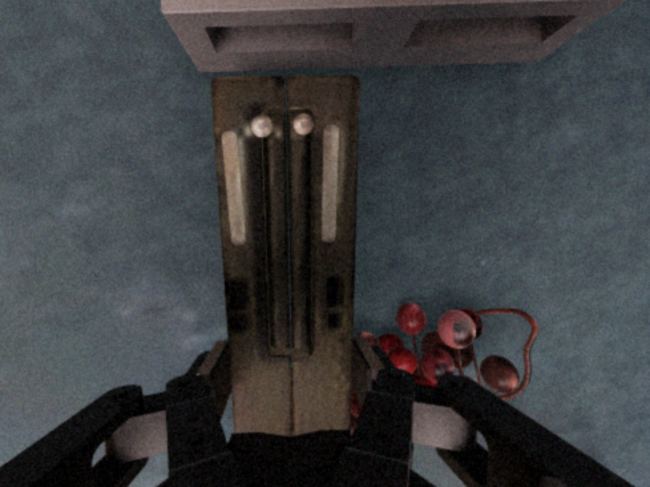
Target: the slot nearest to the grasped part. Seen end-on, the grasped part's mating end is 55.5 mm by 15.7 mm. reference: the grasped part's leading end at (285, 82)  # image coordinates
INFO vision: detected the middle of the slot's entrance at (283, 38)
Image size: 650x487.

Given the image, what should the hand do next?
Swing the grasped part's rear end 6 degrees toward the viewer, pivoting on its leading end. Shift the grasped part 0.5 mm to the left. Then push it straight in.
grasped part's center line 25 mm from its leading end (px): (287, 149)
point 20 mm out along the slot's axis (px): (284, 92)
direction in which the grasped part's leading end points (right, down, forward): [-0.02, -0.98, -0.21]

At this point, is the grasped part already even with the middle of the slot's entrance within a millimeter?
no
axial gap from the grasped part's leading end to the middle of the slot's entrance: 16.3 mm
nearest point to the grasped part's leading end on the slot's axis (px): (284, 82)
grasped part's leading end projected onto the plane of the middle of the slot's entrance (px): (284, 38)
